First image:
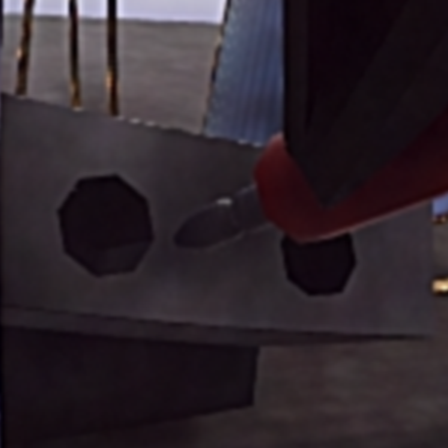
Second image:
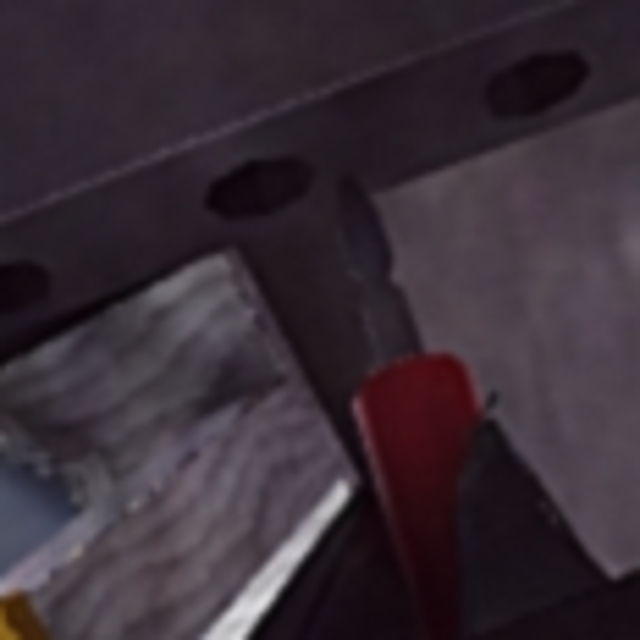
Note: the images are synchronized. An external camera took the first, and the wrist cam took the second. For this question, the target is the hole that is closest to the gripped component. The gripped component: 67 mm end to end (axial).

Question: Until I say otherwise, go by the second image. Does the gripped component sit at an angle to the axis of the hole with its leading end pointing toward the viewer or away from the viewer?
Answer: Away
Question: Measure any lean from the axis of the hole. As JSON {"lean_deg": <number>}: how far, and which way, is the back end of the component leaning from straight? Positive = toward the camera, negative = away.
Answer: {"lean_deg": 6}
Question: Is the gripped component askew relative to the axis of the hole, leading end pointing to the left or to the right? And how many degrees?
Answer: Right, 1°
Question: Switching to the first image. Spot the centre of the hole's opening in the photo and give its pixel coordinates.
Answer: [106, 225]
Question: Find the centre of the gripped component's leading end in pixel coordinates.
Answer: [180, 239]
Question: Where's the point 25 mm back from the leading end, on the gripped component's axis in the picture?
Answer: [270, 201]
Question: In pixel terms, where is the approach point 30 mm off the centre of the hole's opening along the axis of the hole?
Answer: [205, 199]
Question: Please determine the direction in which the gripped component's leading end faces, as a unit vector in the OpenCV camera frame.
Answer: [-0.58, 0.40, 0.70]
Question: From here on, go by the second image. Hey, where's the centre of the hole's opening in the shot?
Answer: [260, 188]
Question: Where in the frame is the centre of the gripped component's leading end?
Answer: [345, 178]
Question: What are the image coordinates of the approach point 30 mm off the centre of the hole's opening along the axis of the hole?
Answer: [319, 386]
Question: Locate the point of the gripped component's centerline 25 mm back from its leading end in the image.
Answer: [394, 334]
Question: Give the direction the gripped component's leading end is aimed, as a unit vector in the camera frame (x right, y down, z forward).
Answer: [-0.26, -0.85, 0.47]
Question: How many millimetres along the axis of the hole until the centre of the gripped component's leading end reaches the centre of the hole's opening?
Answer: 3 mm
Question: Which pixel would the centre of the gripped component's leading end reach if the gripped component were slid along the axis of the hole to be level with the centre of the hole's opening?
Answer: [339, 162]
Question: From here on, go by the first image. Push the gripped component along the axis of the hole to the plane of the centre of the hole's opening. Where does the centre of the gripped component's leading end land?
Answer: [172, 241]
